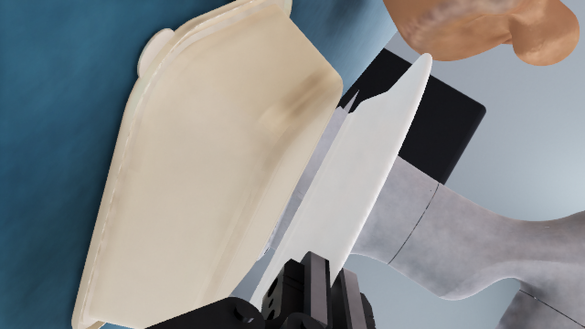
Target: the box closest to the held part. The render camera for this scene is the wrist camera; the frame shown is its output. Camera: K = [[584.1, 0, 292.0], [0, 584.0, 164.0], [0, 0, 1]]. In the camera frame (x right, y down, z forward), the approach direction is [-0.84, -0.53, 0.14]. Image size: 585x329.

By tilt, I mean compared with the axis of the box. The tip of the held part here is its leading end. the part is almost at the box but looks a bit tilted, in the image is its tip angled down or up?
its tip is angled down.

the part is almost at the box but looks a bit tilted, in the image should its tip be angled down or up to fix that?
its tip should be angled up.

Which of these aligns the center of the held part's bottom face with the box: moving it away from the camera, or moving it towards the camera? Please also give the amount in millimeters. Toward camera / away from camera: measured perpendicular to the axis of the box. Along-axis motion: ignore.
Hard to tell from this view: probably between 12 mm towards and 4 mm away. A closer look or another angle would help.

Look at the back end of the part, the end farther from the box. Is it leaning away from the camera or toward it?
Away

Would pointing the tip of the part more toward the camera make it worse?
Yes

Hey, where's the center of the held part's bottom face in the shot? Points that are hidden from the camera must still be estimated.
x=287, y=229

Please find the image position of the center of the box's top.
x=268, y=217

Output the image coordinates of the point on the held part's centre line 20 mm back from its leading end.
x=324, y=248

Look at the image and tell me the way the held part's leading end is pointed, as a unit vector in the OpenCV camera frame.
[-0.88, -0.46, 0.04]

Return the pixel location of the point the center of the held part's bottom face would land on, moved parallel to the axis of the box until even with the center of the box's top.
x=268, y=216

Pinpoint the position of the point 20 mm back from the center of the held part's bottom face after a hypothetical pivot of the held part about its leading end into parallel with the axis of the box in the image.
x=322, y=251
